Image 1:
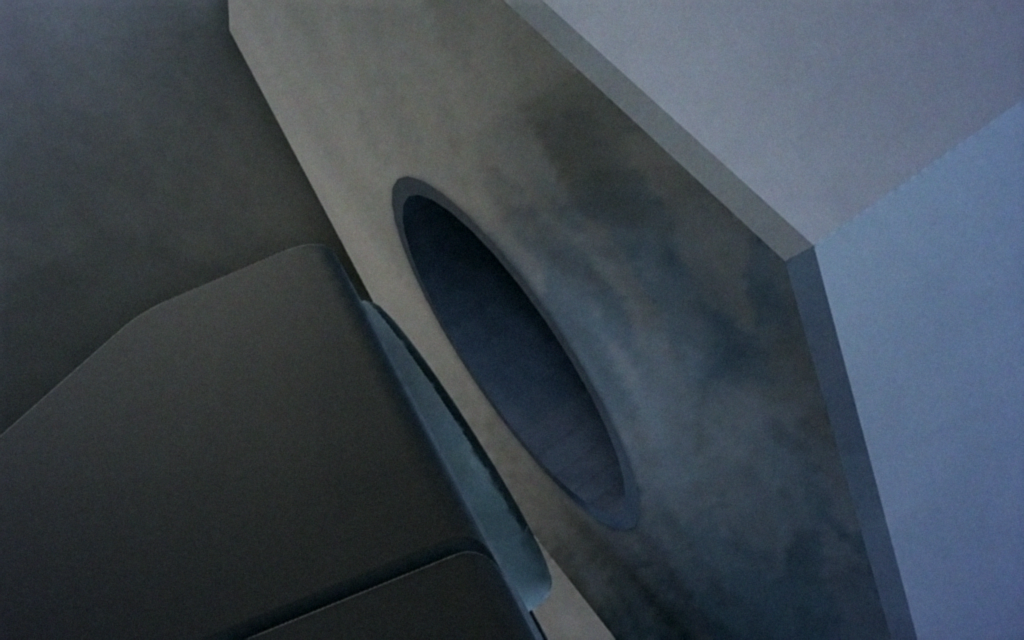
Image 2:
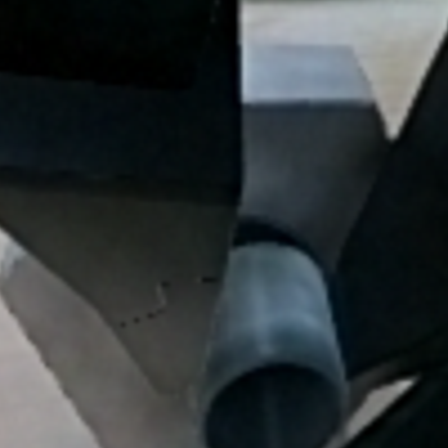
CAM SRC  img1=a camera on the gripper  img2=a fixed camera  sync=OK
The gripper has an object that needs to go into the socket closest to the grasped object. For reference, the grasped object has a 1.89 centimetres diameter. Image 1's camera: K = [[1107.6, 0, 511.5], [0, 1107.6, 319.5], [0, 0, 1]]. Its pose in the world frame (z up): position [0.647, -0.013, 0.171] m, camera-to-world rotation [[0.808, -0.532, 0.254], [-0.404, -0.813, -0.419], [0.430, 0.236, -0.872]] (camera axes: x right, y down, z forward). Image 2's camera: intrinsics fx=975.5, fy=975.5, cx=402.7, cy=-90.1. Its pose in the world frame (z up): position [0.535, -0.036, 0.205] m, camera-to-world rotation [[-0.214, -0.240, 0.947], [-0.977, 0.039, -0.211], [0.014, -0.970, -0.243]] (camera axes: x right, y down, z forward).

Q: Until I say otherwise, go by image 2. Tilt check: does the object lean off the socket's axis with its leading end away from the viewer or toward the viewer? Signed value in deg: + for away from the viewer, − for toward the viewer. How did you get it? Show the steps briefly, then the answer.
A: If it were straight, the object would be seen about 36° from end-on
It's seen about 40° from end-on
Its tail end leans 40 - 36 = 4° away from the viewer, so its leading end points toward the viewer
Answer: -4

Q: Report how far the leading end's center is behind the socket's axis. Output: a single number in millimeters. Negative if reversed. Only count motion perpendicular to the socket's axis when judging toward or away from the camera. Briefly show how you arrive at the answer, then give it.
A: Image 2: leading end at (257, 296), socket at (239, 285)
Image 1: leading end at (461, 441), socket at (507, 357)
Let g be the gap along the axis, d the offset away from image 2's camera, and s the offset to the right in image 2
s ≈ 2.3 mm
In image 2 it looks 1.9 mm out along the axis: 0.57 g + 0.82 d - 0.01 s = 1.9
In image 1 it looks 4.6 mm out along the axis: 0.97 g + 0.21 d + 0.09 s = 4.6
Solving: g = 4.7 mm, d = -0.9 mm
Answer: -0.9

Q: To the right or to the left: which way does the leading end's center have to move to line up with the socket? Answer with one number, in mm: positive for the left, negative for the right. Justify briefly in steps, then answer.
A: Leading end at (257, 296), socket at (239, 285)
Gap along the axis ≈ 4.8 mm
Pushed straight in, it lands at (254, 276)
Its miss has a component of 15.9 px to the right
Scale that way ≈ 7.01 px/mm
Offset = 15.9 / 7.01 = 2.3 mm
Answer: 2.3

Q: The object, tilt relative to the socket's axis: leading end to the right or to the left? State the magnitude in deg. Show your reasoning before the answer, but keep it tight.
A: Leading end at (257, 296)
20 mm back along its center line: (271, 408)
If it were straight, that would be at (269, 397)
The difference has a component of 1.2 px to the right
At about 8.36 px/mm, that's 1.2 / 8.36 = 0.1 mm
Its tail end leans asin(0.1 / 20) = 0° that way
Answer: 0°

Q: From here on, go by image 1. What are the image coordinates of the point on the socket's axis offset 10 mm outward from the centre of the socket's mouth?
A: (356, 458)

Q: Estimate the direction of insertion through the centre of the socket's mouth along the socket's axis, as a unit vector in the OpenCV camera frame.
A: [0.81, -0.53, 0.25]

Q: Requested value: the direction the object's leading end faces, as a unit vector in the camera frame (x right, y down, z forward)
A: [0.83, -0.52, 0.18]

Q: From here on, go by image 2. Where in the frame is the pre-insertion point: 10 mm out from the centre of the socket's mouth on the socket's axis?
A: (244, 329)

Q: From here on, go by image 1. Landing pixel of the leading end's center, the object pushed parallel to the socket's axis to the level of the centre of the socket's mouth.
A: (532, 394)

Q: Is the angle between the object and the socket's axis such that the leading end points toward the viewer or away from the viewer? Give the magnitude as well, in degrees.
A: toward, 4°

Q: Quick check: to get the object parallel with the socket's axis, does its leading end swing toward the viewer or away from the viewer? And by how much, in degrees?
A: away, 4°
